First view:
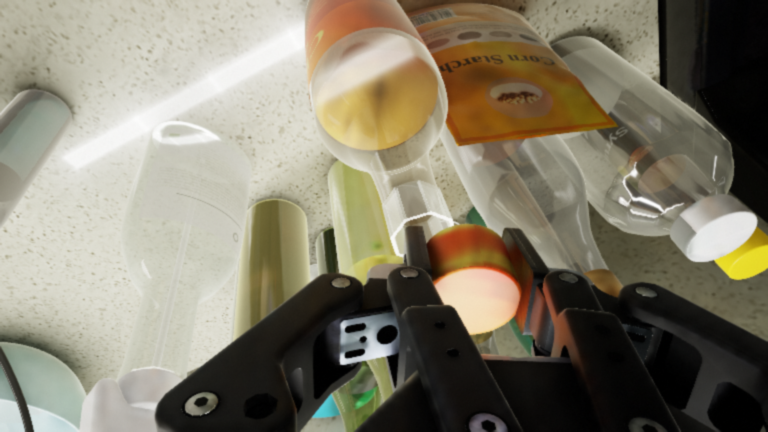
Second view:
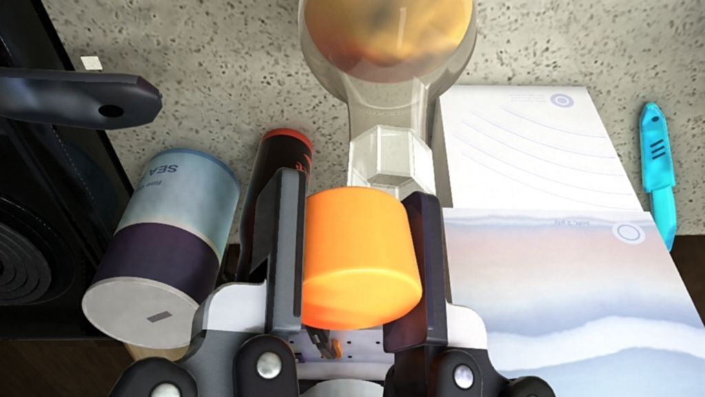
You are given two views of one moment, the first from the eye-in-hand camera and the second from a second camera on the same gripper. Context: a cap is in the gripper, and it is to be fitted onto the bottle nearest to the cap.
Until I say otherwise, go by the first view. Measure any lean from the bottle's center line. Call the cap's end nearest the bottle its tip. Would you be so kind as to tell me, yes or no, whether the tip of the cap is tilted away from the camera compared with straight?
Yes
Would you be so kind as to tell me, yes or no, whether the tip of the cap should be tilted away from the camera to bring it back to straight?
No
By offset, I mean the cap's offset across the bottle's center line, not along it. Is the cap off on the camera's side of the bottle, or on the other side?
the other side
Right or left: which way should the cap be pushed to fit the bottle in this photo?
It should be pushed to the left.
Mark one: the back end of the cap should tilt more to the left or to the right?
right
